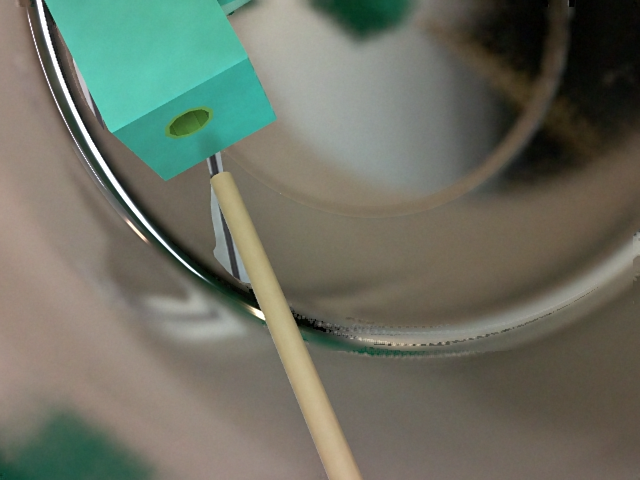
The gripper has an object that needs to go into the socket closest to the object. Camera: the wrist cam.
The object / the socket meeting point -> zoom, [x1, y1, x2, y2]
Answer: [120, 110, 380, 370]
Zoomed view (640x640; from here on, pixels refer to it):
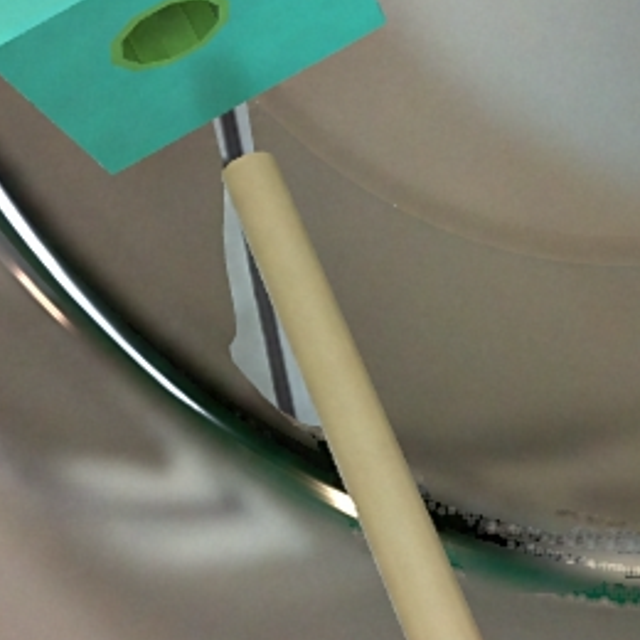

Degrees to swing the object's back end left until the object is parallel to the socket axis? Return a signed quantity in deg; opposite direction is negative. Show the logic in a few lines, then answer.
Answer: Leading end at (248, 167)
30 mm back along its center line: (392, 515)
If it were straight, that would be at (428, 509)
The difference has a component of 34.0 px left
At about 13.95 px/mm, that's 34.0 / 13.95 = 2.4 mm
Its back end leans asin(2.4 / 30) = 5° that way, so its leading end points right
Answer: -5

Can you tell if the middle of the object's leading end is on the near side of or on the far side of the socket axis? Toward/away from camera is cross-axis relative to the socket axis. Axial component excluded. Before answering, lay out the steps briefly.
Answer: Leading end at (248, 167), socket at (170, 31)
Gap along the axis ≈ 11.7 mm
Pushed straight in, it lands at (182, 43)
Its miss has a component of 16.4 px to the far side
Scale that way ≈ 5.76 px/mm
Offset = 16.4 / 5.76 = 2.8 mm
Answer: Far side

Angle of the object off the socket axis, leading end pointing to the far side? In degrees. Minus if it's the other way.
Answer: +6

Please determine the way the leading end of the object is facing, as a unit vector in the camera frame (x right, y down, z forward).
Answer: [-0.39, -0.85, 0.35]
